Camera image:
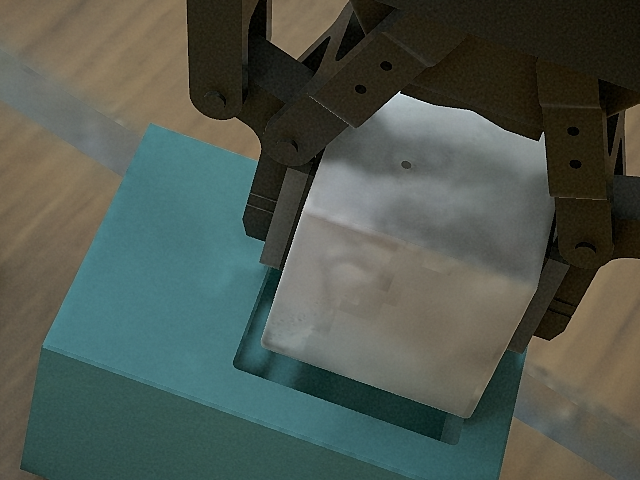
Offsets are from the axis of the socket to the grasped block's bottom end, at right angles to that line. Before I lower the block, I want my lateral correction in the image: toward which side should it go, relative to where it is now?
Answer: The left.

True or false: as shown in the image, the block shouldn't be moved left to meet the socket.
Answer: False

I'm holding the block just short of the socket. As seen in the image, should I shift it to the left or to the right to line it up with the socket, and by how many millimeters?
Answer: To the left, 2.5 mm

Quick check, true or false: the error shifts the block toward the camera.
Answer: False
